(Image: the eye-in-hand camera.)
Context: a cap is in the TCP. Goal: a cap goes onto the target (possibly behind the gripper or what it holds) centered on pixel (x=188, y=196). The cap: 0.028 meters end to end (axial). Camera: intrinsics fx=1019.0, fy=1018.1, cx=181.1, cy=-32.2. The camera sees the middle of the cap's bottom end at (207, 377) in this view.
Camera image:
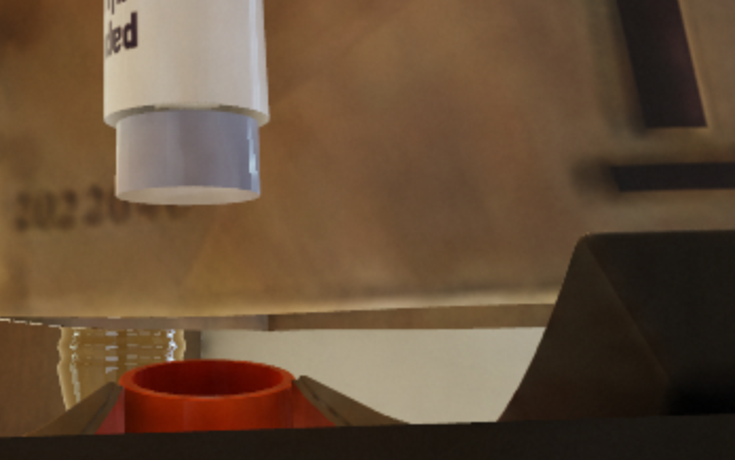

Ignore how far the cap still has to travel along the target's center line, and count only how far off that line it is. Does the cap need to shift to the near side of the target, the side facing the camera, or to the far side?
near
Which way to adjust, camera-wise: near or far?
Near.
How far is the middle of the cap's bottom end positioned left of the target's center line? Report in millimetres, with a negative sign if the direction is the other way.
-3
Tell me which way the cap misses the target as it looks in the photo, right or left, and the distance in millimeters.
Right, 3 millimeters
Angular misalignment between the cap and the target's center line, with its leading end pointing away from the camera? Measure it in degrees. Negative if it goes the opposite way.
-10.2
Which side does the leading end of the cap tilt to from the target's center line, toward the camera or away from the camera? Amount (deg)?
Toward, 10.2°
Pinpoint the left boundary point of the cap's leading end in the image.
(119, 377)
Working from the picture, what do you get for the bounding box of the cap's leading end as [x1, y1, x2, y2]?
[119, 358, 295, 399]
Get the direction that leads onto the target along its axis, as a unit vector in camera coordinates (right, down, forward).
[0.00, -0.94, 0.34]
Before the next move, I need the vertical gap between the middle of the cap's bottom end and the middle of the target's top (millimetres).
26 mm
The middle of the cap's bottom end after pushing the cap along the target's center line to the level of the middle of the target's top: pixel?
(205, 204)
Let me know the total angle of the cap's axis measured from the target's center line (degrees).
10.2°
